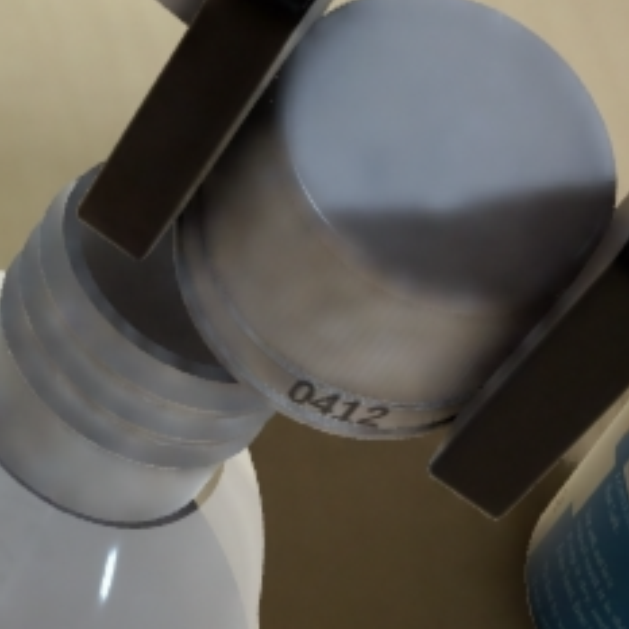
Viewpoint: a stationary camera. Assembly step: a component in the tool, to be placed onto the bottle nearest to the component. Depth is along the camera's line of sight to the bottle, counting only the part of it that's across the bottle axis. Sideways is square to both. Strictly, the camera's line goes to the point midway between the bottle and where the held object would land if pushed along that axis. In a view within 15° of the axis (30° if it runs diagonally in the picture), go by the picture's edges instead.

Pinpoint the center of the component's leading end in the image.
[350, 269]
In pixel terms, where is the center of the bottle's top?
[194, 265]
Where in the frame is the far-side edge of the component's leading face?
[439, 148]
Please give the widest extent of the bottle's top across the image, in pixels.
290 px
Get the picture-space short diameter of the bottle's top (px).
192 px
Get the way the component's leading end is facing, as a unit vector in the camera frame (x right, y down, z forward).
[-0.25, 0.46, 0.85]
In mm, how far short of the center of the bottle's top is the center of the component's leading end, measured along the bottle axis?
5 mm
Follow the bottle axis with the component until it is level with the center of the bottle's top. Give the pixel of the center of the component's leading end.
[323, 303]
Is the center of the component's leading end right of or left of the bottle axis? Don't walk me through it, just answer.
right
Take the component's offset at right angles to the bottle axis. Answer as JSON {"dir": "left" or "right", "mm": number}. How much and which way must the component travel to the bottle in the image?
{"dir": "left", "mm": 11}
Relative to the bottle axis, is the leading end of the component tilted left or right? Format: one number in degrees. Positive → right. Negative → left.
1
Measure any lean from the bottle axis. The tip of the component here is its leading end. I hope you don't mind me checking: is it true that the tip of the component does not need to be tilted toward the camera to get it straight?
No
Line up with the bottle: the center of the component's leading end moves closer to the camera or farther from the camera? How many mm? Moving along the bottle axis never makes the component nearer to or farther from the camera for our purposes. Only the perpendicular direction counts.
closer, 6 mm
